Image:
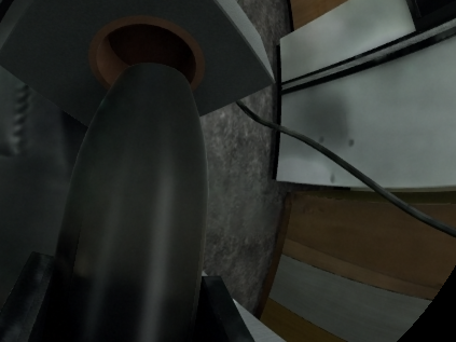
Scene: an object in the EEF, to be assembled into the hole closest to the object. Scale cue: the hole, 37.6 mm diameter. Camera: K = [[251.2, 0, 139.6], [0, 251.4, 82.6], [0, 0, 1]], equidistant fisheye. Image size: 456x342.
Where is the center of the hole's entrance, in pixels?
(145, 66)
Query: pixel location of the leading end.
(153, 82)
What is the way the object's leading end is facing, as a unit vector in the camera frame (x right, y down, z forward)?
[0.14, -0.81, 0.56]
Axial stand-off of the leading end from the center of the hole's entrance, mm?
8 mm
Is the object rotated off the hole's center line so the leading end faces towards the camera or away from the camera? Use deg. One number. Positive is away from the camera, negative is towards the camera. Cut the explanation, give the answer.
-9
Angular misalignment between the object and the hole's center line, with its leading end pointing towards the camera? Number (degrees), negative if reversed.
9
